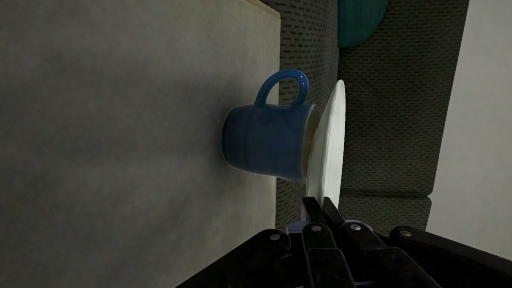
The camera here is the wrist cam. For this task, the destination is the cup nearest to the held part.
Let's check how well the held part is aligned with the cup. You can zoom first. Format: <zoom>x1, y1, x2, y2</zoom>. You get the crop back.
<zoom>190, 10, 450, 270</zoom>
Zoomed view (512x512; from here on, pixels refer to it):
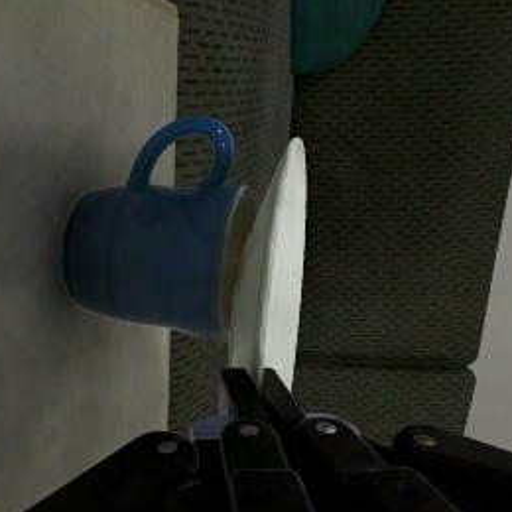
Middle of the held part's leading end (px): (245, 318)
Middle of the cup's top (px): (241, 264)
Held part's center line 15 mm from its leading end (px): (284, 323)
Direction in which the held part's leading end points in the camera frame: [-0.93, -0.08, 0.35]
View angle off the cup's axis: 79.7°
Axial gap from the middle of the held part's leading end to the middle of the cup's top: 3.7 mm
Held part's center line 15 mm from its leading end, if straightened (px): (284, 324)
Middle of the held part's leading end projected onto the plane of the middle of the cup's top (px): (236, 317)
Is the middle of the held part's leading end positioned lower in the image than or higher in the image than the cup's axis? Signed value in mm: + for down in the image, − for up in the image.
21.3
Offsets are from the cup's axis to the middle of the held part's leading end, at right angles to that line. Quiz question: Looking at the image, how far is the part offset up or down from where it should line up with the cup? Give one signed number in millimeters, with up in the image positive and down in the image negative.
-21.3 mm
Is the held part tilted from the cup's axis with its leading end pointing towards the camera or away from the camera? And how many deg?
Towards, 0.9°
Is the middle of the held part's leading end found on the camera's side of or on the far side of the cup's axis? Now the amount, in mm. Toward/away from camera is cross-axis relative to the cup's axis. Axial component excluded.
Hard to tell from this view: somewhere between 0.0 mm and 17.0 mm to the far side. I'd look again from closer, or from another side.
